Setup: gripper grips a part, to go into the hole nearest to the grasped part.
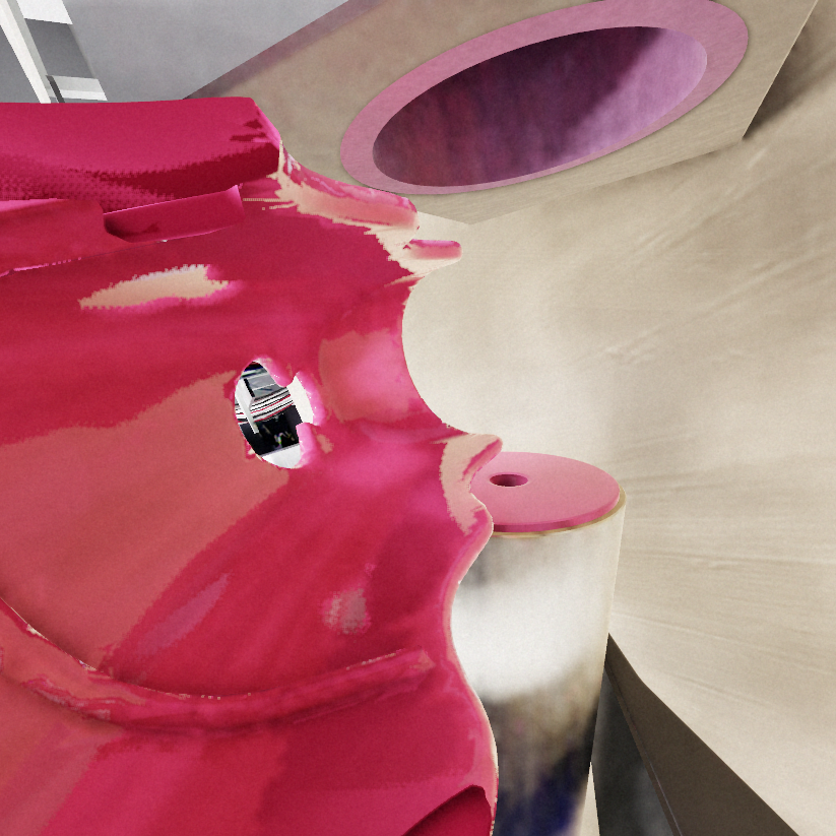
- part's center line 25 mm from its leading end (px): (507, 591)
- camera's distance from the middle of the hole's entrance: 8.3 cm
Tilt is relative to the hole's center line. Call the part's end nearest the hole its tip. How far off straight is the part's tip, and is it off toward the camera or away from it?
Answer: 3°, away from the camera
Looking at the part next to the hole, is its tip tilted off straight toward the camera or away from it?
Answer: Its tip is tilted off away from the camera.
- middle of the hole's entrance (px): (530, 130)
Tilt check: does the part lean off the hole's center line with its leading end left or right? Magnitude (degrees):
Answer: 11 degrees right
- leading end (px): (508, 479)
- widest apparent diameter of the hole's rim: 348 px
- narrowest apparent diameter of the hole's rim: 124 px
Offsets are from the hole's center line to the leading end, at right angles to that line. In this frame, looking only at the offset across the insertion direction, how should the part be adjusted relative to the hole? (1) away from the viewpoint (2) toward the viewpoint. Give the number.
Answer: 1
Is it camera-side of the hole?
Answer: Yes.
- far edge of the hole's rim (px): (526, 174)
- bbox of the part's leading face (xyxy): [390, 449, 627, 528]
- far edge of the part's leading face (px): (509, 449)
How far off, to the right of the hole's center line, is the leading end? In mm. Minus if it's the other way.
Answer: -12.3
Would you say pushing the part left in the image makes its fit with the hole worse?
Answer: Yes
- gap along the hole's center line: 49.9 mm
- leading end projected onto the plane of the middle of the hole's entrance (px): (441, 138)
